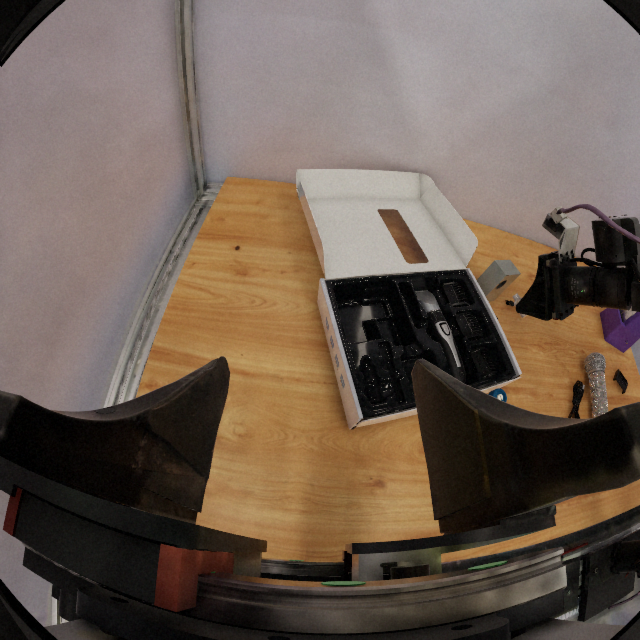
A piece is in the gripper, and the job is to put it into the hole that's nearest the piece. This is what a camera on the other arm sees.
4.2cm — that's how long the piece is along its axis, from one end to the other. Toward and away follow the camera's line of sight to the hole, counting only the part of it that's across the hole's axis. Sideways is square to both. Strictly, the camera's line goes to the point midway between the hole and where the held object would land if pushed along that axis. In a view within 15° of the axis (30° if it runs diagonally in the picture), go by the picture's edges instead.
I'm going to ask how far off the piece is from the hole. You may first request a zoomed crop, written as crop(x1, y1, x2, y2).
crop(480, 240, 580, 340)
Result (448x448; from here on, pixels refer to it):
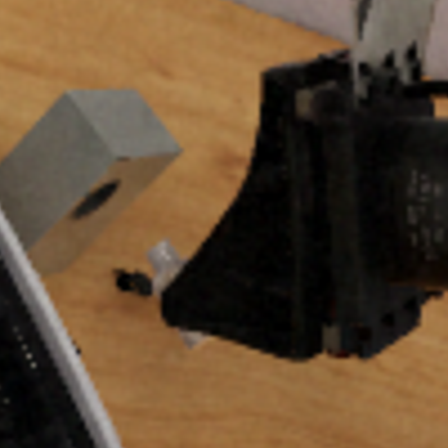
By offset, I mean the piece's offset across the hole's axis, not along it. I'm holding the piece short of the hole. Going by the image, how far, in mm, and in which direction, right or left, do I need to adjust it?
10 mm, left
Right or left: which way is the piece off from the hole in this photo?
It's off to the right.
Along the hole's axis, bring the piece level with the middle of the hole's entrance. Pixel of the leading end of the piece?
(111, 183)
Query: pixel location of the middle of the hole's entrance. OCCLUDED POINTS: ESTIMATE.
(95, 200)
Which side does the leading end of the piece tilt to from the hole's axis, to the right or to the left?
Right
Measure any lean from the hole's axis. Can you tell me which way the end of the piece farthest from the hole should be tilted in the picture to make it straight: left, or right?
Right
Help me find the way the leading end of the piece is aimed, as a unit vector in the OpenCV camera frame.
[-0.37, -0.86, 0.34]
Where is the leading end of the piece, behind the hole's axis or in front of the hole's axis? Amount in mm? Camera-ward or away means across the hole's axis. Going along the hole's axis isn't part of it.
Hard to tell from this view: somewhere between 25 mm in front and 5 mm behind. A closer look or another angle would help.
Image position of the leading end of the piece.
(156, 246)
